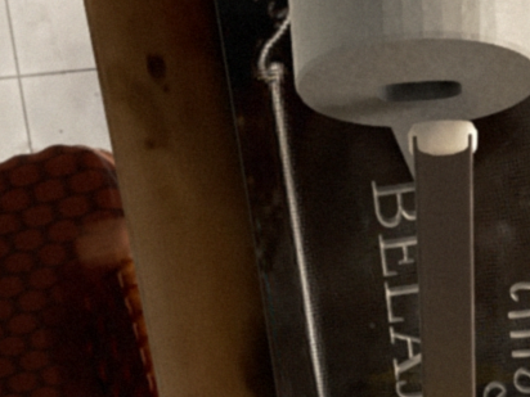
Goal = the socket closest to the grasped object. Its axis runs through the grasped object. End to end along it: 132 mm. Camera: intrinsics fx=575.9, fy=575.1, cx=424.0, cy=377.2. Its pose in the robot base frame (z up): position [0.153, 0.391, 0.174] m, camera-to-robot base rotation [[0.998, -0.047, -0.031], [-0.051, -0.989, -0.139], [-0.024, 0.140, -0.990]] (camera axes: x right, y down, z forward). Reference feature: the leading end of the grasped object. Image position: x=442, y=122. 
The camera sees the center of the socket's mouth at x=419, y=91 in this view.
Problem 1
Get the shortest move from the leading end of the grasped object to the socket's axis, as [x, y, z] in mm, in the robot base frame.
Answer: [-2.9, 0.0, 1.6]

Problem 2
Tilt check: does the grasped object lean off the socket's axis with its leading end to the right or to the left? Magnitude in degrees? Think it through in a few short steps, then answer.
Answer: Leading end at x=442, y=122
30 mm back along its center line: x=447, y=337
If it were straight, that would be at x=451, y=340
The difference has a component of 4.0 px to the left
At about 6.8 px/mm, that's 4.0 / 6.8 = 0.6 mm
Its rear end leans asin(0.6 / 30) = 1° that way, so its leading end points to the right
Final answer: 1° right

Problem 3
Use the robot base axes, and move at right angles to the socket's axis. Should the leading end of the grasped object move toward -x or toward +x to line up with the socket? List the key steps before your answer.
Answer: Move to the right ≈ -2.9 mm, along [1.00, 0.00, 0.00]
Move further from the camera ≈ -1.6 mm, along [0.00, 0.00, -1.00]
x: -2.9 × 1.0 + -1.6 × 0.0 = -2.9 mm
Final answer: -x

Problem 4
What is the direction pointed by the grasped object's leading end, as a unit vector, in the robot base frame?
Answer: [0.02, 0.99, 0.11]

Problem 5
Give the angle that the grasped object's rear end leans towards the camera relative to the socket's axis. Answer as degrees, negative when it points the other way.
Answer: -6

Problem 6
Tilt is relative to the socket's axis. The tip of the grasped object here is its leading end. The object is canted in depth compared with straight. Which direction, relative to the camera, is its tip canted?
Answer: Toward the camera

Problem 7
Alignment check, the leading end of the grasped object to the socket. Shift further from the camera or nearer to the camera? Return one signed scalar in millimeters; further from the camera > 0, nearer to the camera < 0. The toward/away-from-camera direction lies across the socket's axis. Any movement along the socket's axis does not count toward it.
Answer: -1.6

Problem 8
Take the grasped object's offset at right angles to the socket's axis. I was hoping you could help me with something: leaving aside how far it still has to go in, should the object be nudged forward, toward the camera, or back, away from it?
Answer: forward
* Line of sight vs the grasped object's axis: 80°
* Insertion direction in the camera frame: [-0.05, -0.99, -0.14]
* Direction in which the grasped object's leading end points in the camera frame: [-0.03, -0.97, -0.24]
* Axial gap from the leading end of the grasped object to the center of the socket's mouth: 3.6 mm
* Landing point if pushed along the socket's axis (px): x=440, y=94
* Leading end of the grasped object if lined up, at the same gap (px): x=420, y=120
